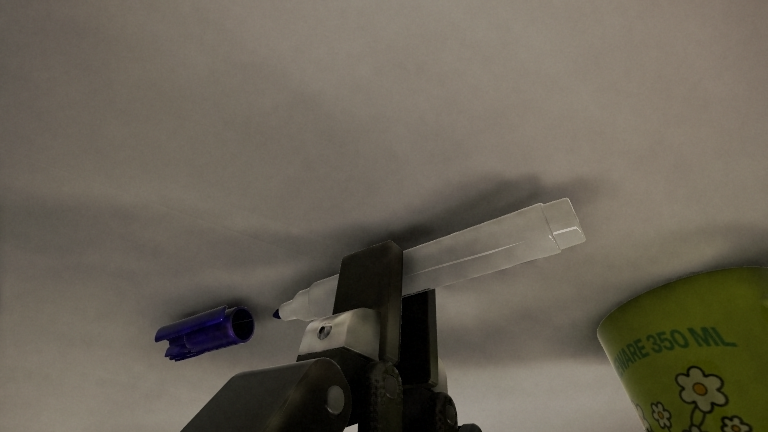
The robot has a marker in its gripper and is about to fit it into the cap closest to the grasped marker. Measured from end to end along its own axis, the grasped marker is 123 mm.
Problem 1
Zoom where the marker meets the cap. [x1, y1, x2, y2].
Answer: [220, 230, 370, 380]
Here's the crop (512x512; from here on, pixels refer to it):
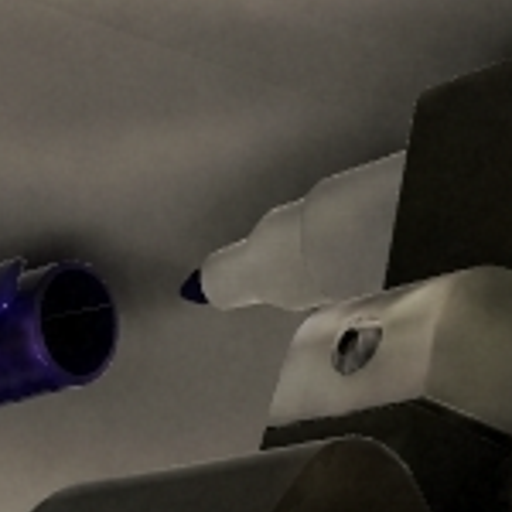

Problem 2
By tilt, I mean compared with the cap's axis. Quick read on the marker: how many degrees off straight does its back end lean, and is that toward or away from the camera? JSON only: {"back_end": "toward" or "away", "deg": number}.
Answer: {"back_end": "toward", "deg": 14.0}

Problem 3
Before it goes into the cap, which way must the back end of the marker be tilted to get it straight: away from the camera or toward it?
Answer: The back end must be tilted 14.0° away from the camera.

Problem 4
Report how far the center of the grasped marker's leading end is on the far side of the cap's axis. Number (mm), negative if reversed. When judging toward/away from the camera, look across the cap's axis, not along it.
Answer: +4.6
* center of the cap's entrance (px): [78, 321]
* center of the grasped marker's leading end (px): [183, 292]
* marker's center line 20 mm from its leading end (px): [294, 257]
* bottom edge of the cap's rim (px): [88, 374]
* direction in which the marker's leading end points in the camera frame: [-0.81, 0.35, 0.47]
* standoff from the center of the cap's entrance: 12.5 mm
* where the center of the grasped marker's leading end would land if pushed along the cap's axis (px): [102, 314]
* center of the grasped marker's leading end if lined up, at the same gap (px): [161, 298]
